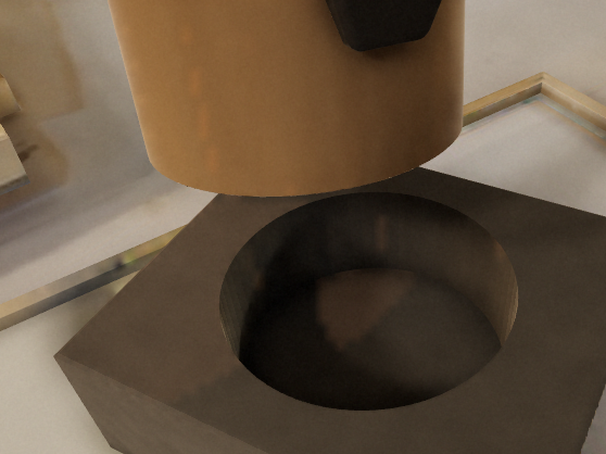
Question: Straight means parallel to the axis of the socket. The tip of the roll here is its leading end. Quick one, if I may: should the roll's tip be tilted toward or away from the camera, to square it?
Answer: Away
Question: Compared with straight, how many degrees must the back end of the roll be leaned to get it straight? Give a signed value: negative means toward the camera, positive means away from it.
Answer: -13°
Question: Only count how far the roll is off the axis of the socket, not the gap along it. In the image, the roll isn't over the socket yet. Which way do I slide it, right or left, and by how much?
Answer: Right, 10.1 mm
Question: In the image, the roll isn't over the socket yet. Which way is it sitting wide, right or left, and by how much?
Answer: Left, 10.1 mm
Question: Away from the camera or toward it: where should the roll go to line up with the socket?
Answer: Toward it
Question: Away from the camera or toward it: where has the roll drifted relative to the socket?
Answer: Away from it
